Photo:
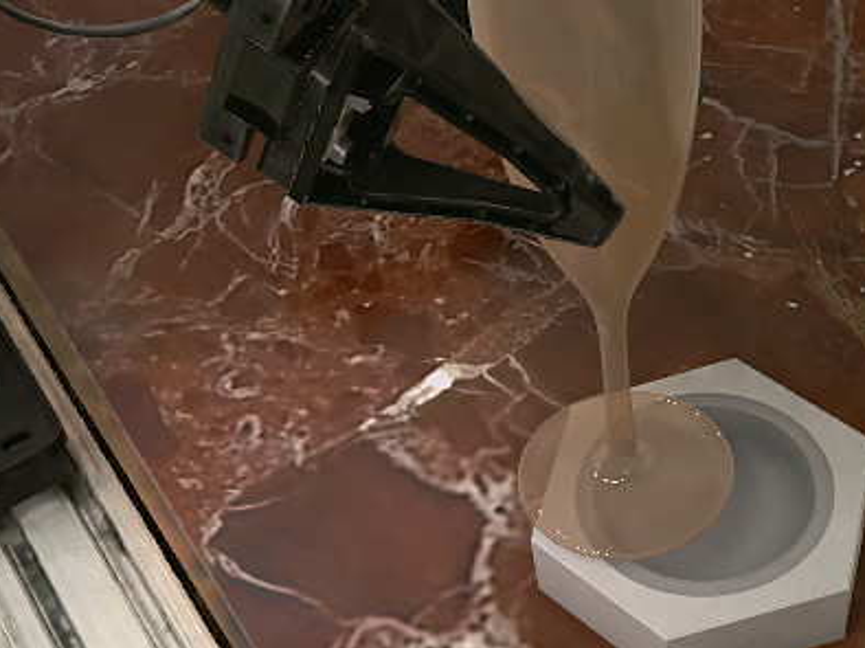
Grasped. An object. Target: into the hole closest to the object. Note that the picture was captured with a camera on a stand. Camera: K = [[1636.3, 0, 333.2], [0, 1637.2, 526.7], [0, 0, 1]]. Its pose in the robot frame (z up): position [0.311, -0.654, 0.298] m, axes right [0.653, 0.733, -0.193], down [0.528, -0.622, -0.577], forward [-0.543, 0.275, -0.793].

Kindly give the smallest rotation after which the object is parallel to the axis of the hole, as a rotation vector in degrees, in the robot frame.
[1, 1, 0]
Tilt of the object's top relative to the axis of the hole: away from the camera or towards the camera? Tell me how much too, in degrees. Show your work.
Leading end at (624,475)
50 mm back along its center line: (615,370)
If it were straight, that would be at (615,373)
The difference has a component of 3.2 px away from the camera
At about 2.56 px/mm, that's 3.2 / 2.56 = 1.2 mm
Its top leans asin(1.2 / 50) = 1° that way, so its leading end points towards the camera
So: 1° away
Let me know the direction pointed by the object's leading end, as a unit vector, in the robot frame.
[0.02, -0.02, -1.00]
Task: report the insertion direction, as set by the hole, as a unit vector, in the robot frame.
[0.00, 0.00, -1.00]
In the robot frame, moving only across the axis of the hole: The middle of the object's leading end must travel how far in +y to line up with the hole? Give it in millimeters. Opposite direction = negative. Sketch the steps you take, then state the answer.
Move right ≈ 24.2 mm, along [0.72, 0.70, 0.00]
Move away from the camera ≈ -3.7 mm, along [-0.70, 0.72, 0.00]
y: 24.2 × 0.7 + -3.7 × 0.72 = 14.3 mm
So: 14.3
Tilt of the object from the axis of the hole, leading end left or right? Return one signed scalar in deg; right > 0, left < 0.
0
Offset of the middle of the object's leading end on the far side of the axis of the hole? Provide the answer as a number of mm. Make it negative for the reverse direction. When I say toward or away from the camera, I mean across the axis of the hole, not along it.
3.7
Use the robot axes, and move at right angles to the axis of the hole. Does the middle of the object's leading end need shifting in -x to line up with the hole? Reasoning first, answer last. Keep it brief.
Move right ≈ 24.2 mm, along [0.72, 0.70, 0.00]
Move away from the camera ≈ -3.7 mm, along [-0.70, 0.72, 0.00]
x: 24.2 × 0.72 + -3.7 × -0.7 = 20.0 mm
So: No
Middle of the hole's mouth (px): (702,490)
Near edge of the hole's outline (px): (709,581)
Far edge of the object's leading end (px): (621,395)
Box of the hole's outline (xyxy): [592, 406, 815, 581]
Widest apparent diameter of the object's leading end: 216 px
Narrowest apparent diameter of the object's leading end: 166 px
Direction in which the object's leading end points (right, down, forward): [0.19, 0.60, 0.78]
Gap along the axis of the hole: 5.5 mm
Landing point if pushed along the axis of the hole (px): (625,485)
